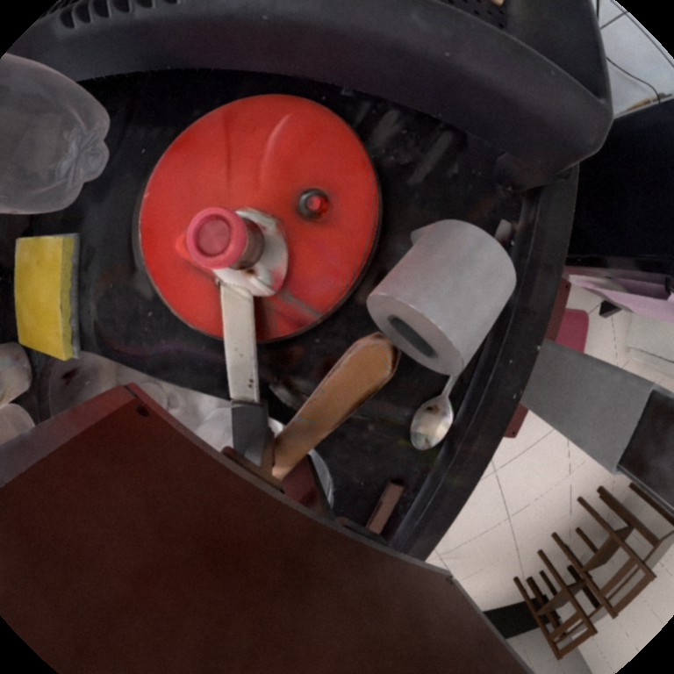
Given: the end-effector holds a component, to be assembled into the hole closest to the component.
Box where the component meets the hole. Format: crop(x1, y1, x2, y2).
crop(280, 280, 500, 500)
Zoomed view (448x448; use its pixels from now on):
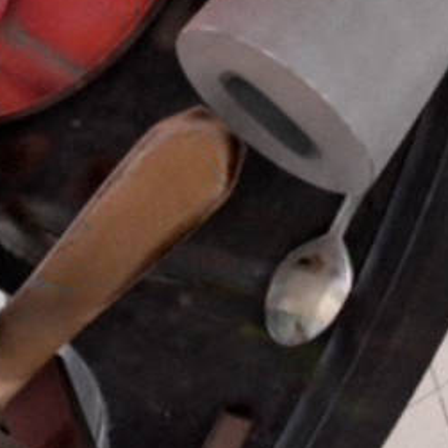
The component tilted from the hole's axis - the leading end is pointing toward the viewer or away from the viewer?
toward
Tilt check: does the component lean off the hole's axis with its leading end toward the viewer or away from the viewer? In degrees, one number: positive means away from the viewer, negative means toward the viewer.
-14
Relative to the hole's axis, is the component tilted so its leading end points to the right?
yes
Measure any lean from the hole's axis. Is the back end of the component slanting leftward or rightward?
It slants leftward.
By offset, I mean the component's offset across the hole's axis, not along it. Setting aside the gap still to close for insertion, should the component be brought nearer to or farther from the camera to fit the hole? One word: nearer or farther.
nearer
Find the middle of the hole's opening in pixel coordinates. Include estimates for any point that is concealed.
[269, 116]
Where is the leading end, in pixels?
[224, 123]
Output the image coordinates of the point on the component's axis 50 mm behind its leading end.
[99, 259]
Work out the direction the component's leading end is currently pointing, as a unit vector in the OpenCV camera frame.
[0.67, -0.74, -0.07]
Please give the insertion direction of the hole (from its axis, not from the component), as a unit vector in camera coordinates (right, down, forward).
[0.65, -0.74, 0.18]
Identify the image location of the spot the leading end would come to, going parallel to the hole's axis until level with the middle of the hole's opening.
[237, 108]
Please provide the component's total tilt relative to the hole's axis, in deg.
15 degrees
